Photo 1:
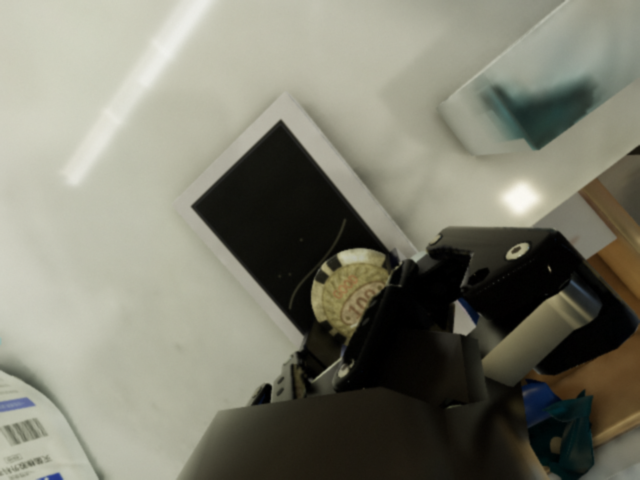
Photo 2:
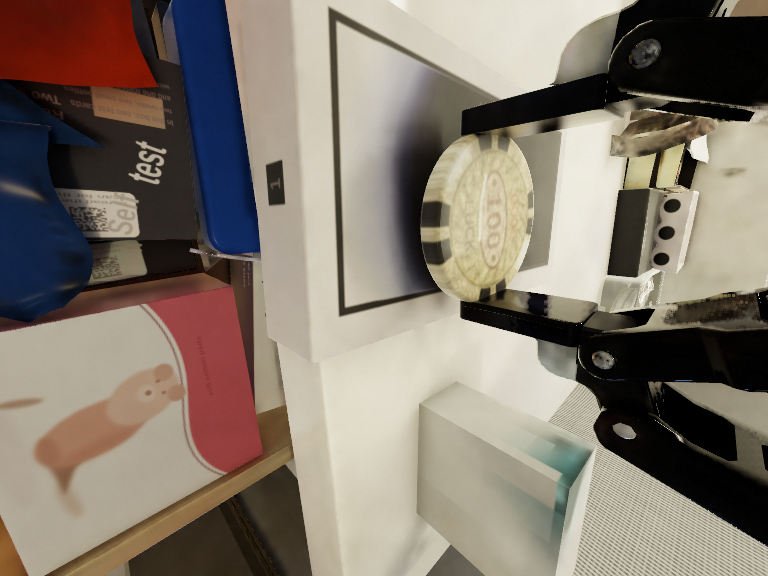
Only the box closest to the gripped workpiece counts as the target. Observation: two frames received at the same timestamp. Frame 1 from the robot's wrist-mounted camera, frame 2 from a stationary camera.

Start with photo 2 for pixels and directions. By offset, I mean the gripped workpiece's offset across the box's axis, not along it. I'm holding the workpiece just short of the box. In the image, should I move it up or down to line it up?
up

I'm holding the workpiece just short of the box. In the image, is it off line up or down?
down

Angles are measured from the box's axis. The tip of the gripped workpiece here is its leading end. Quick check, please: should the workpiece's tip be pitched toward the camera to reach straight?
Yes

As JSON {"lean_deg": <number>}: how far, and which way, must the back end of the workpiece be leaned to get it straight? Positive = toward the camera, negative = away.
{"lean_deg": -2.4}

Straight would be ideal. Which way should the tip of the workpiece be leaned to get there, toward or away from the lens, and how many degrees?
Toward the lens, 2.4°

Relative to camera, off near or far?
Near

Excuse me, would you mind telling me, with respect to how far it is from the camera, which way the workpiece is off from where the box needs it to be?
Too near the camera

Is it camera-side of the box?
Yes.
